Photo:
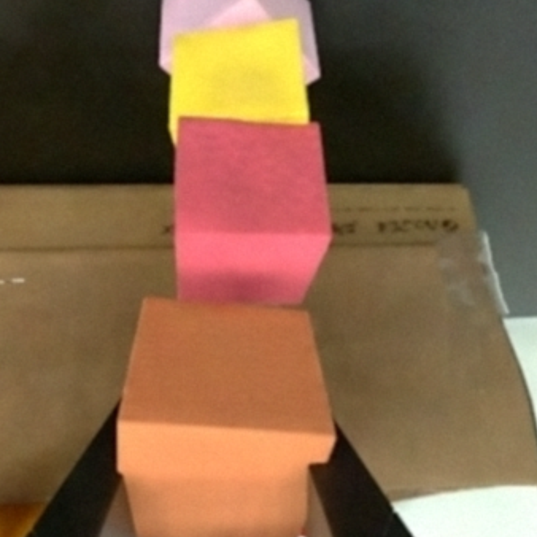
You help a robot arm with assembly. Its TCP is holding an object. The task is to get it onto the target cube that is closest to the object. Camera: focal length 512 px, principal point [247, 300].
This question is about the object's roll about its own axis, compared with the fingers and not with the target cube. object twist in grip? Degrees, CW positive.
+10°
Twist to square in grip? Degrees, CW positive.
-10°
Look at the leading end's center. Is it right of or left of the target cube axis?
Left
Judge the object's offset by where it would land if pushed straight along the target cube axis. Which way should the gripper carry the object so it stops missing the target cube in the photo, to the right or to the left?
It should carry it to the right.
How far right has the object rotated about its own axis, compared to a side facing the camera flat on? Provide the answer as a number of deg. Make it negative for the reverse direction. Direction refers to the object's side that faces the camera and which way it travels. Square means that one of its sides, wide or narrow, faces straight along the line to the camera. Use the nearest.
6
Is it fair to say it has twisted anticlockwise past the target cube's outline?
No
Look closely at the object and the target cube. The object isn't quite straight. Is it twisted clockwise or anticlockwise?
clockwise
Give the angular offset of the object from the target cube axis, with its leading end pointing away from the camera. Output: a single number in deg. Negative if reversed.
30
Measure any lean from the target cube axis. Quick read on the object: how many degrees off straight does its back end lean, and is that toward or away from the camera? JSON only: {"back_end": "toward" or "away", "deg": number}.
{"back_end": "toward", "deg": 30}
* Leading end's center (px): [219, 362]
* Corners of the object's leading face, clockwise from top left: [144, 293], [308, 309], [279, 418], [140, 408]
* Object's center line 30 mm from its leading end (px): [217, 472]
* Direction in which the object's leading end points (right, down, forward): [-0.04, -0.58, 0.81]
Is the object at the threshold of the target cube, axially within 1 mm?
No
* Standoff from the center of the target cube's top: 22.5 mm
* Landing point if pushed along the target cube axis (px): [217, 276]
